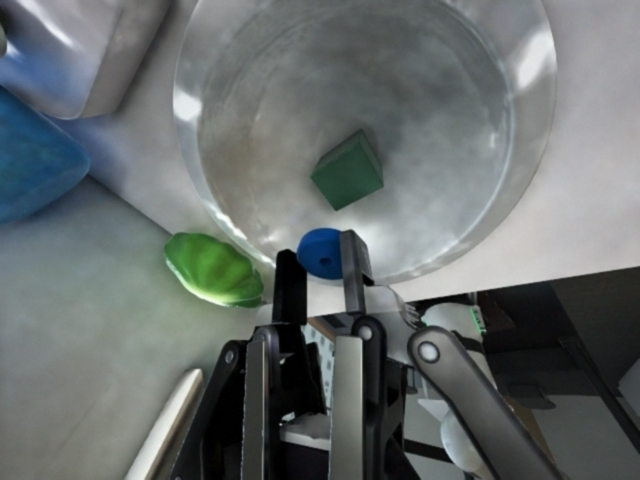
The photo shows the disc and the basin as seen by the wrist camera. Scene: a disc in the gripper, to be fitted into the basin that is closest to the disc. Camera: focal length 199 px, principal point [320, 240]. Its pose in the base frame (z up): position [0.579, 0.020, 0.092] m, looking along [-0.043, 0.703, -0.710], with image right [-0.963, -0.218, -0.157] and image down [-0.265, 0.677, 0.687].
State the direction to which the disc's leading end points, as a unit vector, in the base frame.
[-0.02, -0.02, -1.00]
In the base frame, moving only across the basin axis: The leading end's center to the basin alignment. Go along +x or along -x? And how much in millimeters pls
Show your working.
Move right ≈ -0.7 mm, along [-0.99, -0.13, 0.00]
Move farther from the camera ≈ -28.8 mm, along [-0.13, 0.99, 0.00]
x: -0.7 × -0.99 + -28.8 × -0.13 = 4.4 mm
So: 4.4 mm +x
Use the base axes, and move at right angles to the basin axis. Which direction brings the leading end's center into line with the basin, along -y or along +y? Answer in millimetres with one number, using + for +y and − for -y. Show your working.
Move right ≈ -0.7 mm, along [-0.99, -0.13, 0.00]
Move farther from the camera ≈ -28.8 mm, along [-0.13, 0.99, 0.00]
y: -0.7 × -0.13 + -28.8 × 0.99 = -28.4 mm
So: -28.4
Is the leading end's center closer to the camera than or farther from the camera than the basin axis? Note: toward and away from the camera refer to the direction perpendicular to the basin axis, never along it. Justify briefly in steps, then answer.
Leading end at [329, 249], basin at [336, 198]
Gap along the axis ≈ 9.5 mm
Pushed straight in, it lands at [331, 238]
Its miss has a component of 39.7 px farther from the camera
Scale that way ≈ 1.38 px/mm
Offset = 39.7 / 1.38 = 28.8 mm
So: farther
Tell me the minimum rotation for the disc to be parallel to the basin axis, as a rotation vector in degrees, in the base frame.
[1, -1, 0]
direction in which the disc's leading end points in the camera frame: [0.18, -0.69, 0.70]
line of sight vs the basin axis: 32 degrees
